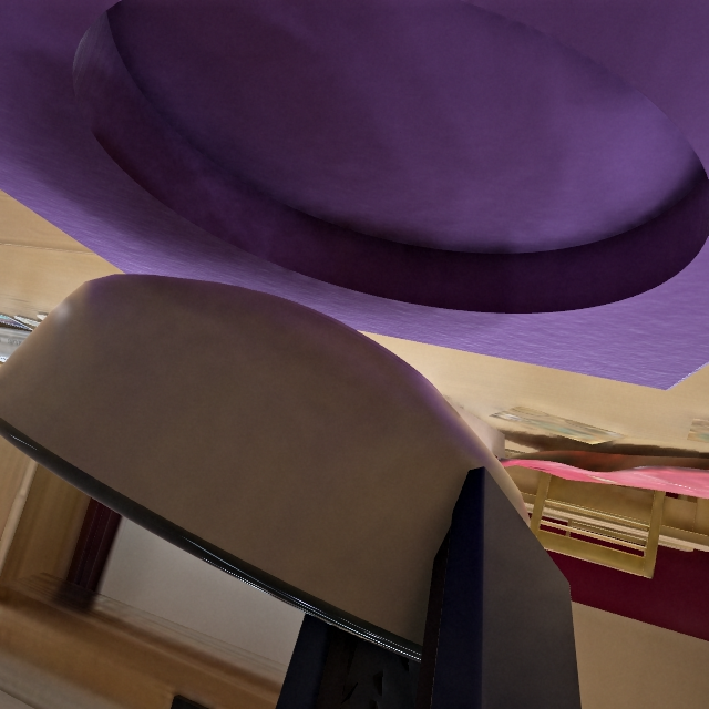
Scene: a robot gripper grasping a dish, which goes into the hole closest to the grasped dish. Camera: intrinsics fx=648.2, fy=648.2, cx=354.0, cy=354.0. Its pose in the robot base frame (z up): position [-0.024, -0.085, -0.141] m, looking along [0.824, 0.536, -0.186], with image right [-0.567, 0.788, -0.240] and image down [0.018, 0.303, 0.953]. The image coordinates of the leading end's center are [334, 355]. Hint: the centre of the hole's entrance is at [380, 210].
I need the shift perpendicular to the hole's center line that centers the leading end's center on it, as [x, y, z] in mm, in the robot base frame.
[-23.7, -13.0, 0.0]
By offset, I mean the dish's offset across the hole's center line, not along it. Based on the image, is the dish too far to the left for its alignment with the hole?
Yes
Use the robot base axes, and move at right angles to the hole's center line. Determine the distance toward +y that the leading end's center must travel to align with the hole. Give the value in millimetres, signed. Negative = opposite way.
-13.0
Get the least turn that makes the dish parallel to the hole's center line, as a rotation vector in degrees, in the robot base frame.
[-13, -5, 0]
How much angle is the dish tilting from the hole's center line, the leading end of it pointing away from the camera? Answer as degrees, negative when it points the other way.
2
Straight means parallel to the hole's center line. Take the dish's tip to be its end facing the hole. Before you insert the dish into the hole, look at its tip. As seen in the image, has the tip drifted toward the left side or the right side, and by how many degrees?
The right side, 13 degrees
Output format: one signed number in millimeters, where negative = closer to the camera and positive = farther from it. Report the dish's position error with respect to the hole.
27.0
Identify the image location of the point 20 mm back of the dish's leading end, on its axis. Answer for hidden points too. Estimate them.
[280, 455]
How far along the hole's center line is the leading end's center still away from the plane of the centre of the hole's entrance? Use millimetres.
17.1 mm
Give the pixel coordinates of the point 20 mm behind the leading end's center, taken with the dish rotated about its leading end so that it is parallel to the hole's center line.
[306, 465]
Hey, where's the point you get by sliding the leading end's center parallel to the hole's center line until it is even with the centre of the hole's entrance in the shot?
[357, 266]
